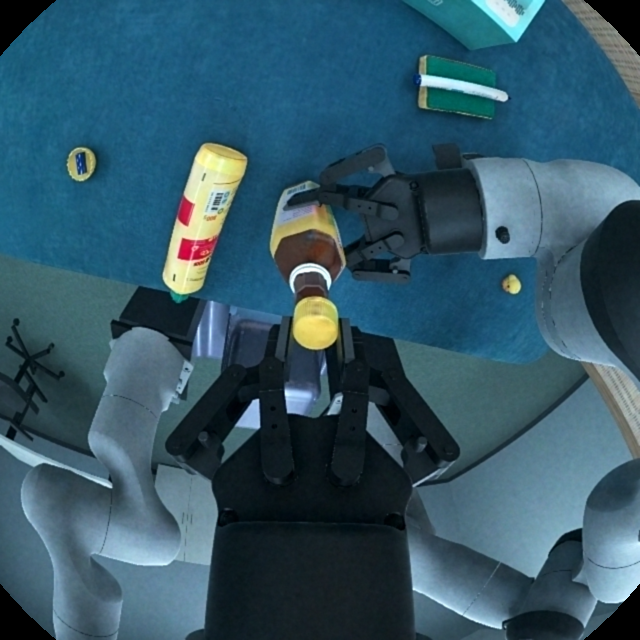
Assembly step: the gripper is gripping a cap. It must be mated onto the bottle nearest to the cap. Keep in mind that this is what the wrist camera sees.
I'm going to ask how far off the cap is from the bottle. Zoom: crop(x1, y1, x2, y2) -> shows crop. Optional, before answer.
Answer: crop(260, 250, 360, 350)
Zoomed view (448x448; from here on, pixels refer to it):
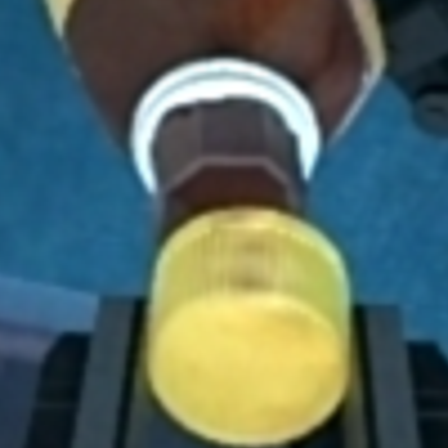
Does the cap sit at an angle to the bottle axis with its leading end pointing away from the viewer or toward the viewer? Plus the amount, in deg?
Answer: away, 1.7 deg
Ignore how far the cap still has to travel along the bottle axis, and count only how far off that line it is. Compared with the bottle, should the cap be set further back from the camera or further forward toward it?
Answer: Further forward
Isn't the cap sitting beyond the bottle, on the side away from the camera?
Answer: Yes
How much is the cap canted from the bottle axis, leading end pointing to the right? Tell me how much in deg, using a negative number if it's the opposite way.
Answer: 4.9
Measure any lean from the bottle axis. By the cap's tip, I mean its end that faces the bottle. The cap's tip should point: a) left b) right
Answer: a
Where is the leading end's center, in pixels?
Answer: (247, 288)
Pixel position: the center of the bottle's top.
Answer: (230, 218)
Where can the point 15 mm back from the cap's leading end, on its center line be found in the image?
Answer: (244, 355)
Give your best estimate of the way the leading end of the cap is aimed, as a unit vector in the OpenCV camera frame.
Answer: [0.02, -0.65, 0.76]
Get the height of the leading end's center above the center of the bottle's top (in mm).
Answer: 7 mm
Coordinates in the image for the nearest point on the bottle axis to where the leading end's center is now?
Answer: (232, 247)
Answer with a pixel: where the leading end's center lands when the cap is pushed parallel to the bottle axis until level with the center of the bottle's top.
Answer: (245, 258)
